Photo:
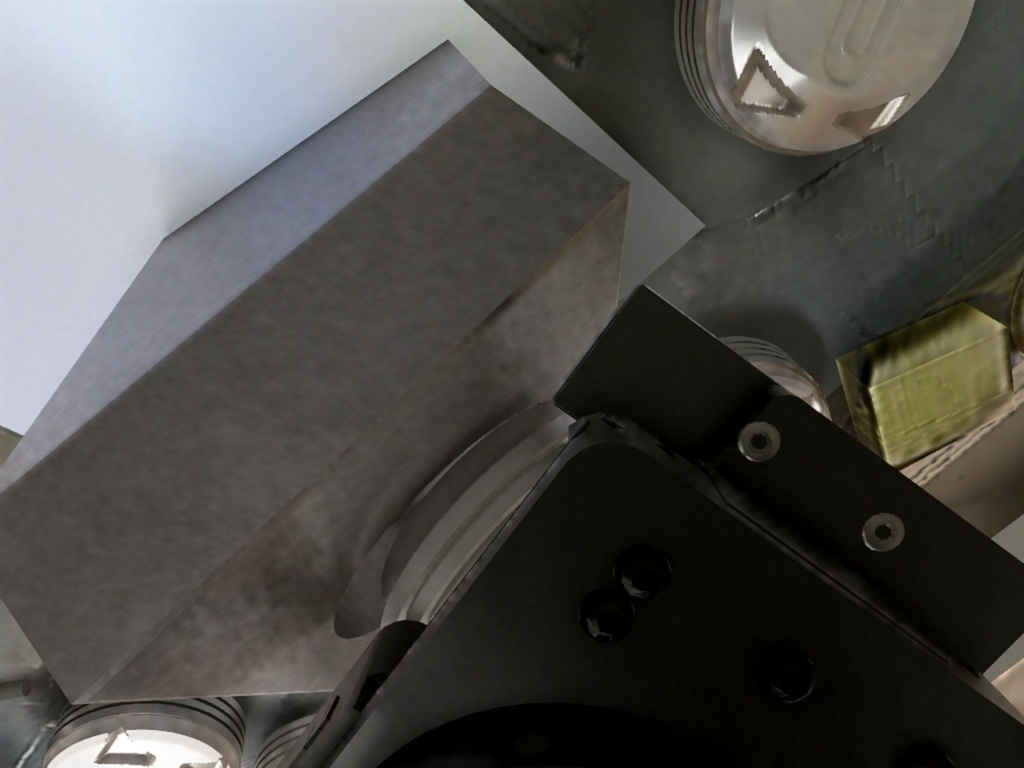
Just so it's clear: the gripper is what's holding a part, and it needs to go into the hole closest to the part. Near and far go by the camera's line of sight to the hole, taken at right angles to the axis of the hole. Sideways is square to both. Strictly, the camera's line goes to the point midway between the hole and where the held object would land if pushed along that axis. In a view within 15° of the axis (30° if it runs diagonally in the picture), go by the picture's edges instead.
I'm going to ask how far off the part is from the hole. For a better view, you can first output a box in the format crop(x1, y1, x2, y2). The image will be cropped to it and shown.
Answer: crop(220, 180, 740, 700)
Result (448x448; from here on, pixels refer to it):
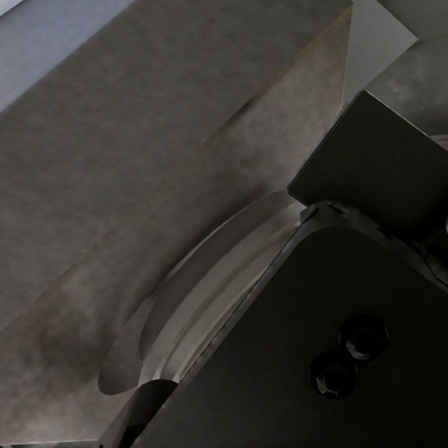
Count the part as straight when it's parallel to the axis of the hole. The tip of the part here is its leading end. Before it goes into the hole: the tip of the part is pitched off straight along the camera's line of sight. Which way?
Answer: Away from the lens
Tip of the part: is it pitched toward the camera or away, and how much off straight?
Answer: Away, 8°
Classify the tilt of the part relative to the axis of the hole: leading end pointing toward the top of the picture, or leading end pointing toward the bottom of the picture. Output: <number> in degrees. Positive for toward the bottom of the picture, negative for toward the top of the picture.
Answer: -2
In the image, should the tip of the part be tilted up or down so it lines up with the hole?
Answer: down
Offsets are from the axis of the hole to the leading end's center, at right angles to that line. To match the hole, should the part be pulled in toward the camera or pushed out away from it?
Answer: Pushed out
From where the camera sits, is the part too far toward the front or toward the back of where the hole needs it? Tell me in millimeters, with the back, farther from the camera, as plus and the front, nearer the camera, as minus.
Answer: -11.0 mm
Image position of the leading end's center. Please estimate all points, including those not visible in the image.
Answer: (236, 281)
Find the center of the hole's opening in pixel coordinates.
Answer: (207, 293)
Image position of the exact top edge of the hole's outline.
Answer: (298, 198)
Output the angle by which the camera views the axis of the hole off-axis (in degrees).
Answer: 76 deg
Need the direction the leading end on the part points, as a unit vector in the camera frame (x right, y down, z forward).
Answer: [-0.67, -0.60, 0.45]
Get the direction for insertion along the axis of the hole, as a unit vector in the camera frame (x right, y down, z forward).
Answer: [-0.71, -0.63, 0.32]
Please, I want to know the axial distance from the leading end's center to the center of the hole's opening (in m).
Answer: 0.0068 m
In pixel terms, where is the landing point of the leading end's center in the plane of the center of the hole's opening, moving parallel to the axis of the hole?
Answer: (220, 265)
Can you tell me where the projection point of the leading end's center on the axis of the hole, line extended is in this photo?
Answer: (222, 308)
